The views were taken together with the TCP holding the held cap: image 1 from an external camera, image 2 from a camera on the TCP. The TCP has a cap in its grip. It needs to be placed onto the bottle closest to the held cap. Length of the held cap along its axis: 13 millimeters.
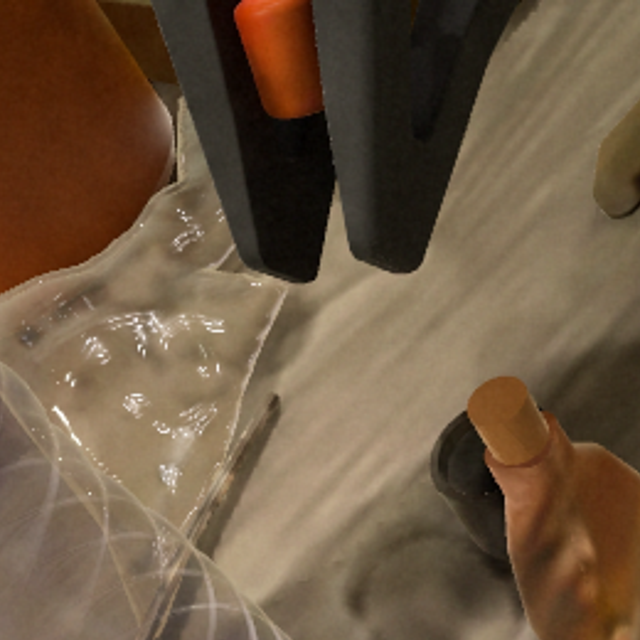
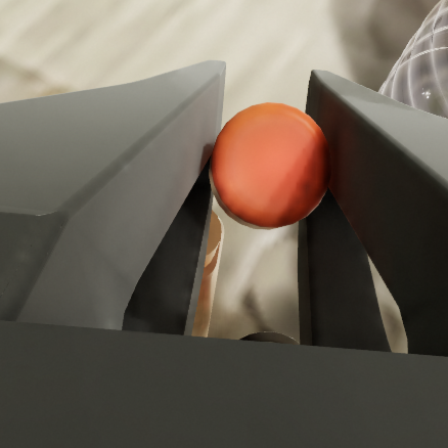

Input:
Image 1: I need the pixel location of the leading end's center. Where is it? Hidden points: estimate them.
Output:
(316, 100)
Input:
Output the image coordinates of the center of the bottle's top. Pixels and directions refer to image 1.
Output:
(496, 400)
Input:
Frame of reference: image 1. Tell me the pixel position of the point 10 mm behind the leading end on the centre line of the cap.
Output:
(289, 19)
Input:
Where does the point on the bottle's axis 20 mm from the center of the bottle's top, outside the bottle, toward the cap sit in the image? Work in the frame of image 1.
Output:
(440, 307)
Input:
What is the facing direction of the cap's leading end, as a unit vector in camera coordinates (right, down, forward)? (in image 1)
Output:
[0.29, 0.81, 0.51]
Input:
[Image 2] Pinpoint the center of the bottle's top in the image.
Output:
(194, 230)
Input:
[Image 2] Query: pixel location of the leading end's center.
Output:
(264, 170)
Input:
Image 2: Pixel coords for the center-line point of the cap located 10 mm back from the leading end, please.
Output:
(270, 164)
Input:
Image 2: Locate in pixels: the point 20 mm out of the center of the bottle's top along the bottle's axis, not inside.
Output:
(205, 191)
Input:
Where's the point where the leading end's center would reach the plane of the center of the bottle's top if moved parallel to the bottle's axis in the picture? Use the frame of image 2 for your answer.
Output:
(217, 278)
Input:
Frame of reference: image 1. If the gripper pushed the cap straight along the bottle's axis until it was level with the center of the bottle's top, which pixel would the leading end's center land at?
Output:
(476, 365)
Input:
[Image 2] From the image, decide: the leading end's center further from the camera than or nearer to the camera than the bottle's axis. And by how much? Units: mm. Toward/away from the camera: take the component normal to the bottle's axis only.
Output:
Nearer, 6 mm
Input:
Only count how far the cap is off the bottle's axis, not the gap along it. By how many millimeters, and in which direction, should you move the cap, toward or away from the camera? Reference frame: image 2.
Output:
6 mm away from the camera
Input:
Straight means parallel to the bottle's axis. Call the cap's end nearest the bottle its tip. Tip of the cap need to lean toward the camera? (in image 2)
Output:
Yes
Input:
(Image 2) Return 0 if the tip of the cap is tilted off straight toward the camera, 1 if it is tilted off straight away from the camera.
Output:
1
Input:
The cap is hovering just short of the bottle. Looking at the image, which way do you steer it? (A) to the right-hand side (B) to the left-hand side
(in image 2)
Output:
B
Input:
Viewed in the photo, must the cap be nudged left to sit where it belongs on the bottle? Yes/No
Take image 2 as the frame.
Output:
Yes
